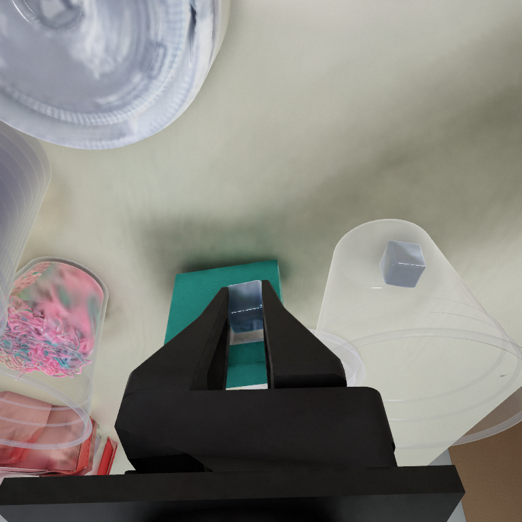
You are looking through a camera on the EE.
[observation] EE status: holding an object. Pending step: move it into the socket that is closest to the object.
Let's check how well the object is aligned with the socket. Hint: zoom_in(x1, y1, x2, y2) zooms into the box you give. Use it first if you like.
zoom_in(190, 260, 290, 360)
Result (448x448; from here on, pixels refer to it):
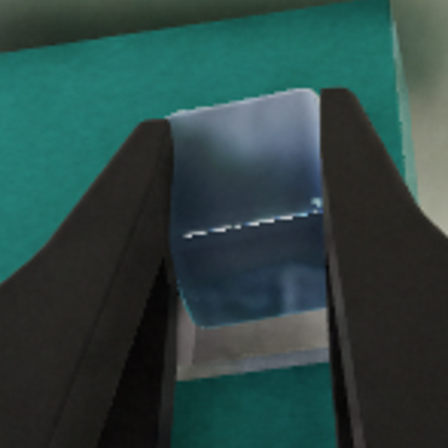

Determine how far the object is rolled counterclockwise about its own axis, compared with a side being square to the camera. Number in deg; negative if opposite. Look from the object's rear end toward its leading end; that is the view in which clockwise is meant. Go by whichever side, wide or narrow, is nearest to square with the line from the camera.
-11

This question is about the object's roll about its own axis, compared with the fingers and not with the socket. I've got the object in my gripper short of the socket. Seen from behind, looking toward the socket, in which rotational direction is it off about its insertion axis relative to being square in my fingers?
Counter-clockwise

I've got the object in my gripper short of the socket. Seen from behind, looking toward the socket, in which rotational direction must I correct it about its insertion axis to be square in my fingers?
Clockwise

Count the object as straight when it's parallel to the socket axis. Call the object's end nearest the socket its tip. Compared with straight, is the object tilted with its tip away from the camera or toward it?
It's tilted with its tip away from the camera.

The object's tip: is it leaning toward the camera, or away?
away

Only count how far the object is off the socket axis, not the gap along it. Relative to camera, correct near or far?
Far

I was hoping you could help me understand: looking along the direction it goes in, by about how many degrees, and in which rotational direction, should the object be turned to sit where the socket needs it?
3° clockwise

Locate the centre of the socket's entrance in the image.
(260, 280)

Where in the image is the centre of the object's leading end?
(272, 254)

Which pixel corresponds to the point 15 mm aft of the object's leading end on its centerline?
(246, 175)

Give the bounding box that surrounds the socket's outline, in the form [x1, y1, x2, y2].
[167, 198, 357, 368]

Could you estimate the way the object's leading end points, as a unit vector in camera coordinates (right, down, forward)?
[0.16, 0.65, 0.74]

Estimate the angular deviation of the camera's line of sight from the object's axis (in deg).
35°

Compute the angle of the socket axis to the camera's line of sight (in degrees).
39°

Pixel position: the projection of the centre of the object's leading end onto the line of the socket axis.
(250, 246)

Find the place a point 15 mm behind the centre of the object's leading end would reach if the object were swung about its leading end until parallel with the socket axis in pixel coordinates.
(245, 165)
